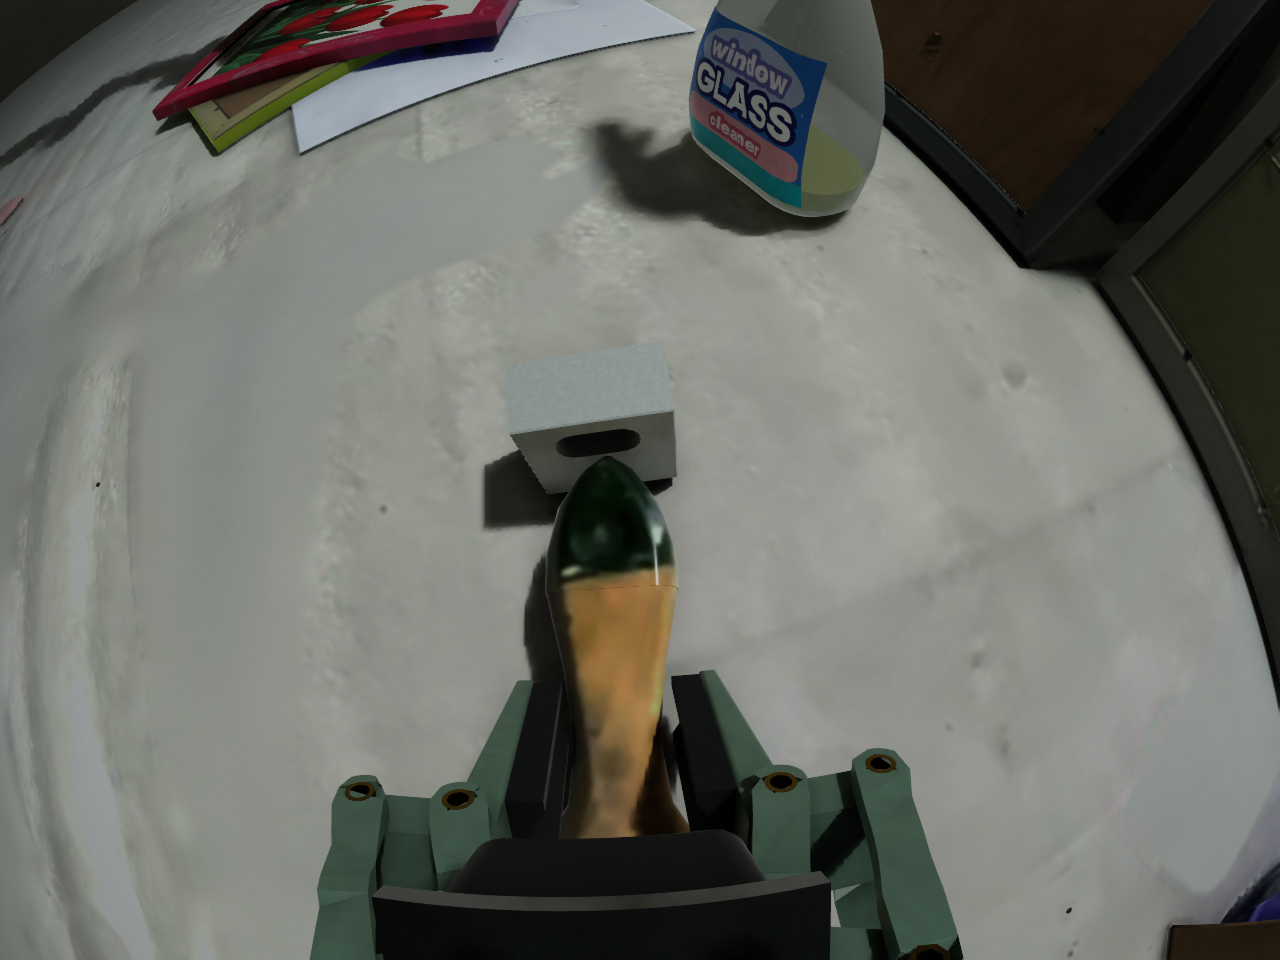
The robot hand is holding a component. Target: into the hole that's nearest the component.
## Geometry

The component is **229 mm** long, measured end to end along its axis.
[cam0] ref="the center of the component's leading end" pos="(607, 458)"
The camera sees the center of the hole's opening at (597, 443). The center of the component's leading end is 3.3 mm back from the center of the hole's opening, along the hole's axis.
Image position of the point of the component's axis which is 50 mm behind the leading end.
(612, 623)
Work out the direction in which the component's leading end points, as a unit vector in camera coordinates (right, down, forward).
[-0.05, -0.92, 0.39]
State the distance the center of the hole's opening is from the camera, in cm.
17.1 cm
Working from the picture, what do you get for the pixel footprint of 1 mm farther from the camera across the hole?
1.5
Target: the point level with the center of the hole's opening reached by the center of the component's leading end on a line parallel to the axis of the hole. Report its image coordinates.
(606, 449)
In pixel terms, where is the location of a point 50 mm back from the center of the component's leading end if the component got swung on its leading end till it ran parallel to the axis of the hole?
(624, 623)
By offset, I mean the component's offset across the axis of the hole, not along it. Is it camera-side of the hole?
No.
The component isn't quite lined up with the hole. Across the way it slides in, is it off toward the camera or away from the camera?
away
